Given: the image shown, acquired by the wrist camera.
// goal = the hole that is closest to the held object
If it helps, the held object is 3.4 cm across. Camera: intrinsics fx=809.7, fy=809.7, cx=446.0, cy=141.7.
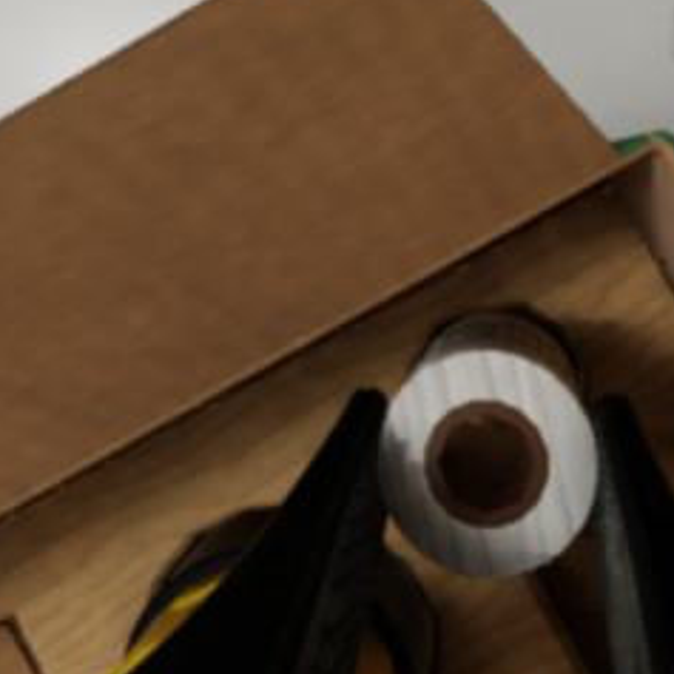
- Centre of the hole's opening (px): (497, 392)
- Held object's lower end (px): (495, 396)
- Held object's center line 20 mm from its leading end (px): (491, 420)
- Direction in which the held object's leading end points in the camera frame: [0.09, 0.09, 0.99]
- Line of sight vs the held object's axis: 12°
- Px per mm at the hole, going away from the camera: 4.7
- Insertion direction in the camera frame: [0.09, 0.02, 1.00]
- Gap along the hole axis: 3.8 mm
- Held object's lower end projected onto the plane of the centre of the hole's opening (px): (495, 391)
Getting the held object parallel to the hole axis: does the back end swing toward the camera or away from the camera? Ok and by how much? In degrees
4° away
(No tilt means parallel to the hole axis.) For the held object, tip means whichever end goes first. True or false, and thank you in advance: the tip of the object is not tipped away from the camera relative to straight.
False
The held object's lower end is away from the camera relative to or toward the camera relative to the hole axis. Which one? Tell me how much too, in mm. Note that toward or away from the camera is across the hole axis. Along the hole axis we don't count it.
0.3 mm toward
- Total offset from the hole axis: 0.5 mm
